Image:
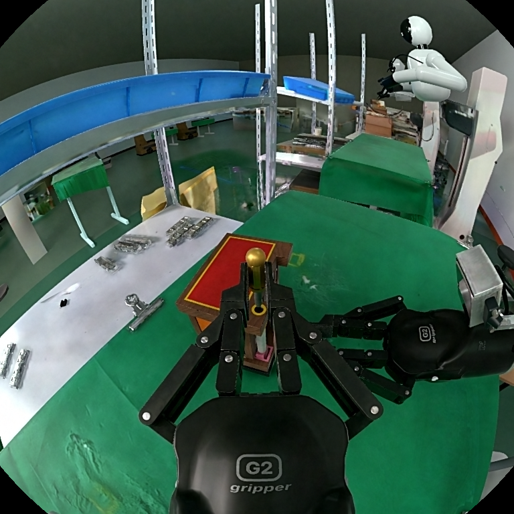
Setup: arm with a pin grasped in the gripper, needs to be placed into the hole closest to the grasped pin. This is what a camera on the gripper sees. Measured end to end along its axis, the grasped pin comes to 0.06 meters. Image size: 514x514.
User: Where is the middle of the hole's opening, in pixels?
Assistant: (258, 309)
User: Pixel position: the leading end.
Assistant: (258, 305)
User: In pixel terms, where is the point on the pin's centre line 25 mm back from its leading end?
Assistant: (257, 285)
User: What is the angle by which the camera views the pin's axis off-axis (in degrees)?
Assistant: 39
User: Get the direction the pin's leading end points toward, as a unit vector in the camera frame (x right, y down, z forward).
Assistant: [0.04, 0.78, 0.63]
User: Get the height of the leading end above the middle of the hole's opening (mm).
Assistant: 9.8
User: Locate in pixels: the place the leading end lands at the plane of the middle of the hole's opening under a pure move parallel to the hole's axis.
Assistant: (259, 312)
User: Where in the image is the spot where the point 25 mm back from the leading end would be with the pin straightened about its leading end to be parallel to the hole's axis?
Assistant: (257, 285)
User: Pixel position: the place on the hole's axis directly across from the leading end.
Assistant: (258, 302)
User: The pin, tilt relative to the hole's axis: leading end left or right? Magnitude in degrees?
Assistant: 0°
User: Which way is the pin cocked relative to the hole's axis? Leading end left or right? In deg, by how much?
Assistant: 0°
